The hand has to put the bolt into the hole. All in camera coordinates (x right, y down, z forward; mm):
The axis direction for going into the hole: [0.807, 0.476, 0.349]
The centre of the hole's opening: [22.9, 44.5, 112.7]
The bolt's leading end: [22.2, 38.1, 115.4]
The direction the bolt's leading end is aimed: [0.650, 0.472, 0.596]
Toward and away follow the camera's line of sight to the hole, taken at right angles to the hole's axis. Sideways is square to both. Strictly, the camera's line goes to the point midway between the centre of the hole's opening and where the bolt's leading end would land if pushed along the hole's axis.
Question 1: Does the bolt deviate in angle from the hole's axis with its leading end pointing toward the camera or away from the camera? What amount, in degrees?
Away, 16.9°

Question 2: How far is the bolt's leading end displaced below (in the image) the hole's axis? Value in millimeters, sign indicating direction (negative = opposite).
-6

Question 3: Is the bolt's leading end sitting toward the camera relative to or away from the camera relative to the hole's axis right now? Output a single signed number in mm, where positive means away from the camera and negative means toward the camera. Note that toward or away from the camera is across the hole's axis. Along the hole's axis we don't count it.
+2
